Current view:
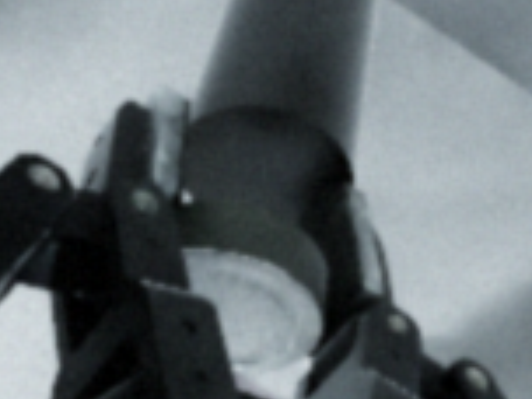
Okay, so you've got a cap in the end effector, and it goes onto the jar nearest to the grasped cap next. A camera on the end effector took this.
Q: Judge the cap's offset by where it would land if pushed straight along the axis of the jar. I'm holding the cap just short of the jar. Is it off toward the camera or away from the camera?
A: It's off toward the camera.
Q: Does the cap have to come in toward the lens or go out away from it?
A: out
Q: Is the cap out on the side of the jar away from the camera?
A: No
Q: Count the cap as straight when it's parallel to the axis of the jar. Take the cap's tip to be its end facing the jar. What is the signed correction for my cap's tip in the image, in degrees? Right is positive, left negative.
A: 4°
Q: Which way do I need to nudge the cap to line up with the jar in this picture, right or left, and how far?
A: Right, 3.1 mm
